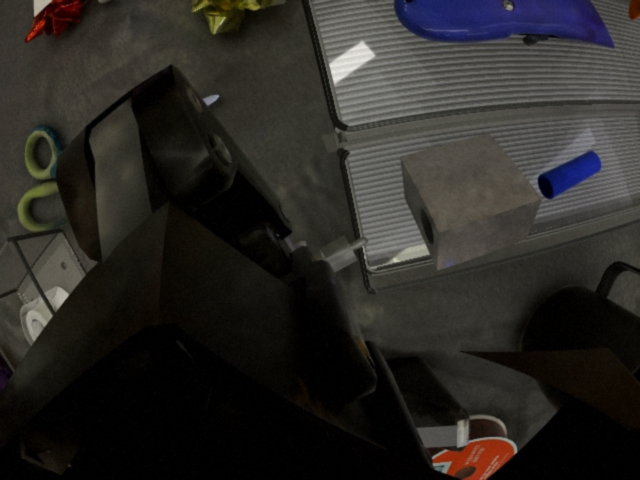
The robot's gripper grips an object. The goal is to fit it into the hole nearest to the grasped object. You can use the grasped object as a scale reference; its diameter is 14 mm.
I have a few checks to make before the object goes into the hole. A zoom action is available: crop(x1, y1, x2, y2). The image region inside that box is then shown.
crop(280, 140, 470, 330)
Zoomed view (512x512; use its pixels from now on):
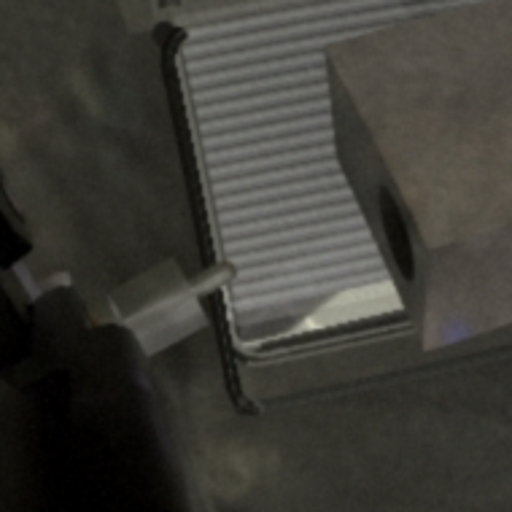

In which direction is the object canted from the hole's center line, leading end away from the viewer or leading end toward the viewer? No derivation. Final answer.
away

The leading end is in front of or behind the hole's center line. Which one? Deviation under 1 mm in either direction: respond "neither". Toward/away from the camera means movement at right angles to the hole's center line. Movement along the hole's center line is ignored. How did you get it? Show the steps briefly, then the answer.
Leading end at (235, 266), hole at (395, 233)
Gap along the axis ≈ 27.6 mm
Pushed straight in, it lands at (395, 217)
Its miss has a component of 3.9 px toward the viewer
Scale that way ≈ 1.28 px/mm
Offset = 3.9 / 1.28 = 3.0 mm
Answer: in front

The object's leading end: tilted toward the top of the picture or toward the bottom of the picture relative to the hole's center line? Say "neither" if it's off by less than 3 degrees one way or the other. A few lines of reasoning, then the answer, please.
Leading end at (235, 266)
10 mm back along its center line: (181, 295)
If it were straight, that would be at (176, 284)
The difference has a component of 12.3 px toward the bottom of the picture
At about 6.17 px/mm, that's 12.3 / 6.17 = 2.0 mm
Its tail end leans asin(2.0 / 10) = 12° that way, so its leading end points toward the top of the picture
Answer: up
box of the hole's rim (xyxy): [378, 185, 413, 281]
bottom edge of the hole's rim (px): (410, 281)
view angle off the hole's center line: 78 degrees
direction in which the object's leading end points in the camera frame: [0.88, -0.47, -0.04]
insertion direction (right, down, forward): [0.95, -0.29, -0.12]
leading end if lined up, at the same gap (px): (239, 281)
